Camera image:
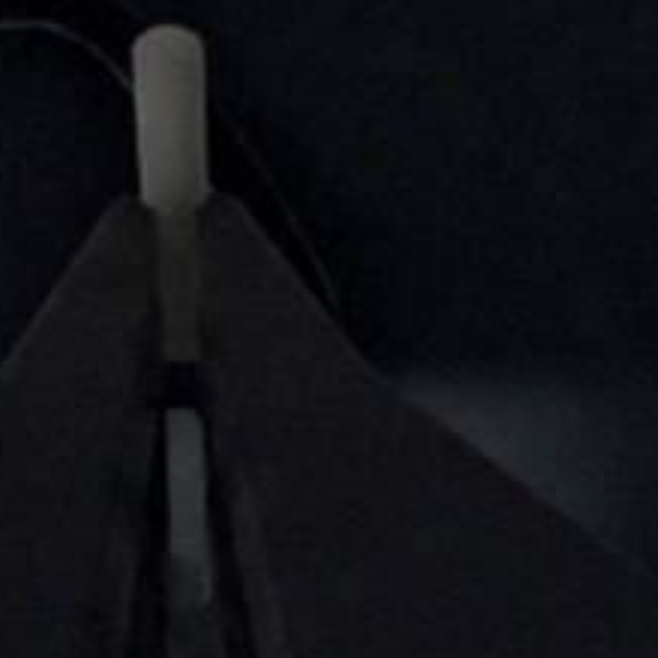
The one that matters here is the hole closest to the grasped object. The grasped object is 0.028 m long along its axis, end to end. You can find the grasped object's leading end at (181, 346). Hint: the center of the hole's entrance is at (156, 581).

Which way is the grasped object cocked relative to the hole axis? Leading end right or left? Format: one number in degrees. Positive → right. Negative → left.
6
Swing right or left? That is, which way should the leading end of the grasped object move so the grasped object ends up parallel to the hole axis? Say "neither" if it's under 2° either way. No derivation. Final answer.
left
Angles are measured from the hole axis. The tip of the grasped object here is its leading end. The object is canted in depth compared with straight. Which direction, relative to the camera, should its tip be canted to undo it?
Toward the camera
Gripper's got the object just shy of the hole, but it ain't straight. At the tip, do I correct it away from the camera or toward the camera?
Toward
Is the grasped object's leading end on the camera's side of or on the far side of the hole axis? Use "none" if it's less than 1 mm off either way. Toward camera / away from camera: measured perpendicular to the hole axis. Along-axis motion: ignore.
far side
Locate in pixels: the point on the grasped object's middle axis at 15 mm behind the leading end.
(174, 194)
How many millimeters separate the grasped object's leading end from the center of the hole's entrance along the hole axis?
19.5 mm
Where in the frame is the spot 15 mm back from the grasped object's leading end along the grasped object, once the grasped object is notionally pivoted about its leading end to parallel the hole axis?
(201, 163)
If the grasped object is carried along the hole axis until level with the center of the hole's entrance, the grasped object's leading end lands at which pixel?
(156, 557)
